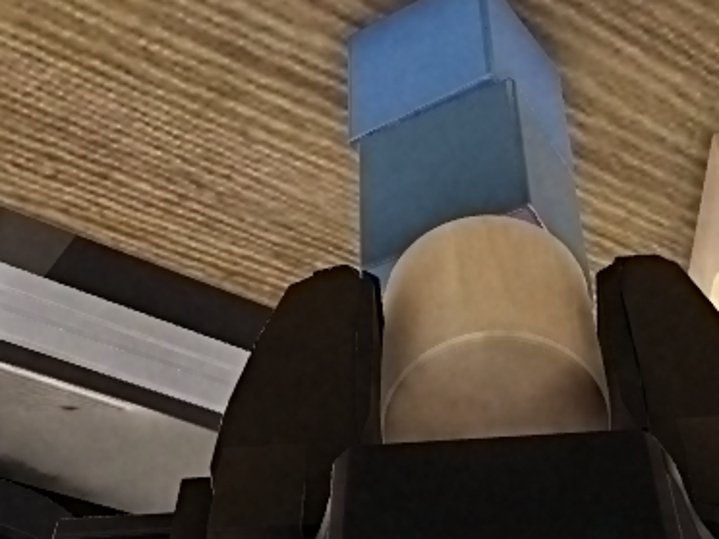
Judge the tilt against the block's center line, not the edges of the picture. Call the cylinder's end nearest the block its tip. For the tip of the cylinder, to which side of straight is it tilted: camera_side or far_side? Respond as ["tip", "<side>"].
["tip", "far_side"]
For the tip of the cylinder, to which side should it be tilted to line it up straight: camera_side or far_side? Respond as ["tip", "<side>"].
["tip", "camera_side"]
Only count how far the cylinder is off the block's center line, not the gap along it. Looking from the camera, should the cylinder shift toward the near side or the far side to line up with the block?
Far side
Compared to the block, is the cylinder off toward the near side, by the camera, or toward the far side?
Toward the near side, 16 mm.
